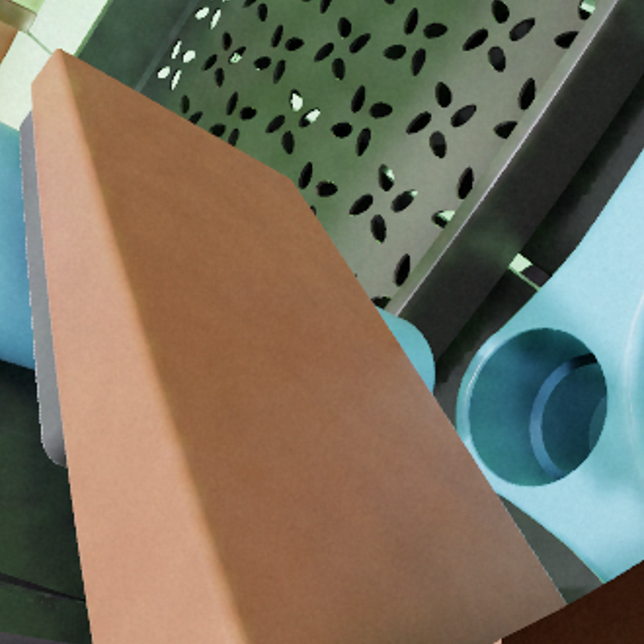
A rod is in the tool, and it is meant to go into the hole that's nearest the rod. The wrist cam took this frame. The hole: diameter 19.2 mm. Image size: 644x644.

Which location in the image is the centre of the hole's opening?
(533, 406)
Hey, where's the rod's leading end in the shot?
(380, 389)
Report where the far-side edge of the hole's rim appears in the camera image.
(469, 391)
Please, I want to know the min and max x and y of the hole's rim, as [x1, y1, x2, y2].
[467, 329, 605, 485]
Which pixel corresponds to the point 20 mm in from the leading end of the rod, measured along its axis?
(262, 346)
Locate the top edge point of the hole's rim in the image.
(553, 328)
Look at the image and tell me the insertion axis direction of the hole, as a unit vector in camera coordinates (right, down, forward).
[0.73, 0.34, 0.60]
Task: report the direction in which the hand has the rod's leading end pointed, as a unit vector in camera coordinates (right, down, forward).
[0.75, 0.39, 0.54]
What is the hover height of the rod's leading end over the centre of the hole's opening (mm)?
11.9
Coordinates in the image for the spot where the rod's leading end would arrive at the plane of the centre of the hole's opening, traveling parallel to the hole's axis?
(435, 402)
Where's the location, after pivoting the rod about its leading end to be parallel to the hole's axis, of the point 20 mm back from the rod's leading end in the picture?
(266, 359)
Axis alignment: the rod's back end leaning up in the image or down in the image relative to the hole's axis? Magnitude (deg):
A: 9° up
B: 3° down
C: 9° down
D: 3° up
D
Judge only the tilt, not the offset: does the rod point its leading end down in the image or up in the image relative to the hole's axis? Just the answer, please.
down
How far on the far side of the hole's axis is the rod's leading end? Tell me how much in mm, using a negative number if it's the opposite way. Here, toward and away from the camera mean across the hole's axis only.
14.5
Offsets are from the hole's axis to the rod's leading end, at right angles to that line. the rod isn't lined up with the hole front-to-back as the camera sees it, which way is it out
back, away from the camera
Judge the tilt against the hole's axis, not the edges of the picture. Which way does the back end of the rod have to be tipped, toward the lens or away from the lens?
Toward the lens
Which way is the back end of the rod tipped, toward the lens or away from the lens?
Away from the lens
